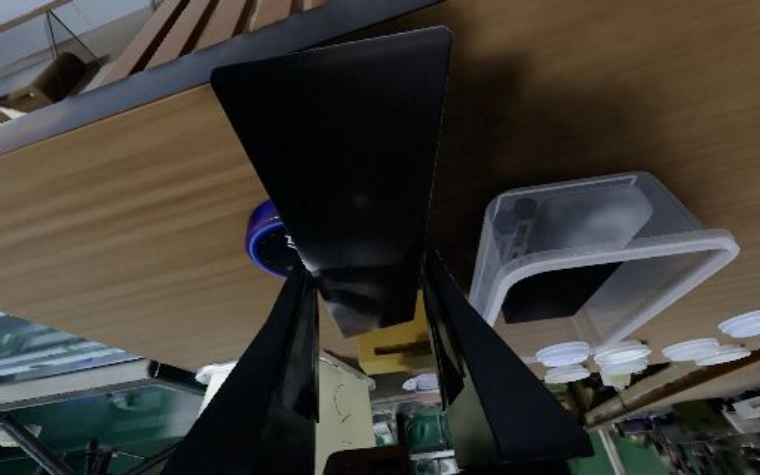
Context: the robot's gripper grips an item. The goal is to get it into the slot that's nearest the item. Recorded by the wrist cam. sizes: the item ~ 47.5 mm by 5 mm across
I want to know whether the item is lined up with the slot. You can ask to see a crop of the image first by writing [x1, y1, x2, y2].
[250, 80, 570, 400]
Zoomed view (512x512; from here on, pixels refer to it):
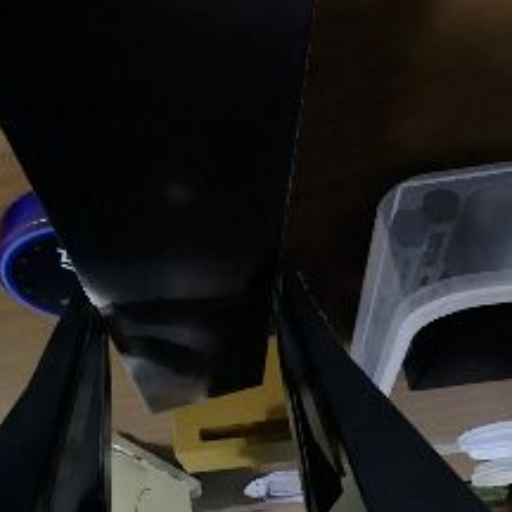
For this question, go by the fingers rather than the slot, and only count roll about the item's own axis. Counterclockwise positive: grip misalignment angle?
+10°
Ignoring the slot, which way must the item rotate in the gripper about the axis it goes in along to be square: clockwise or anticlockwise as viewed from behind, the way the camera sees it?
clockwise
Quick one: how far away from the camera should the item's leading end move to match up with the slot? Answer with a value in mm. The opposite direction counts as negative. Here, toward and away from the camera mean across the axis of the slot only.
-10.8
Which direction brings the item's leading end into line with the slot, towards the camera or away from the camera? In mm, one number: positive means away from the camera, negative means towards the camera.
-10.8
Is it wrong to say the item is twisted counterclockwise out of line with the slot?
No
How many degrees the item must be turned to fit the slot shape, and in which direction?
10° clockwise
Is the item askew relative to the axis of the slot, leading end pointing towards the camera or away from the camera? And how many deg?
away, 5 degrees
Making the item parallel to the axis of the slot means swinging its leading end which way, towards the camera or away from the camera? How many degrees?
towards, 5 degrees
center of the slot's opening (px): (254, 428)
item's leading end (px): (206, 395)
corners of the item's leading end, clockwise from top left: (147, 404), (260, 374), (263, 385), (150, 416)
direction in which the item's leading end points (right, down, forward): [0.04, 0.52, 0.85]
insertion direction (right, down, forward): [0.14, 0.57, 0.81]
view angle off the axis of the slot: 17 degrees
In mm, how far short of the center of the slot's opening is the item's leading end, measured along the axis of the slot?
Can't tell exactly from this far: roughly 10 to 35 mm. A closer look would settle it.
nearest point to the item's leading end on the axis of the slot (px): (250, 408)
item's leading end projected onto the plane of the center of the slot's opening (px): (214, 416)
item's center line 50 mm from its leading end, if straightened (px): (184, 340)
